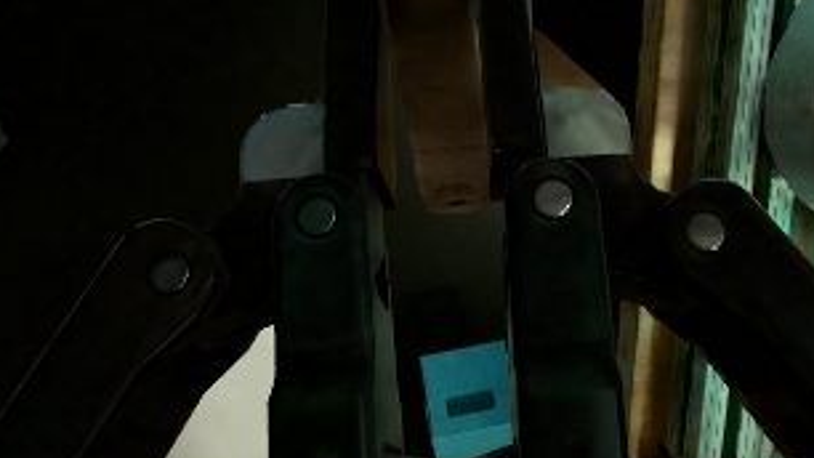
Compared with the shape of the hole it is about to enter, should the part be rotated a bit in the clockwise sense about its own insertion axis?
No

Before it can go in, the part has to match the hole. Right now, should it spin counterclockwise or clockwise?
counterclockwise

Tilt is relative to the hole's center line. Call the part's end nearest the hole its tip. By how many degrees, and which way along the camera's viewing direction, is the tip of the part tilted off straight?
24° away from the camera
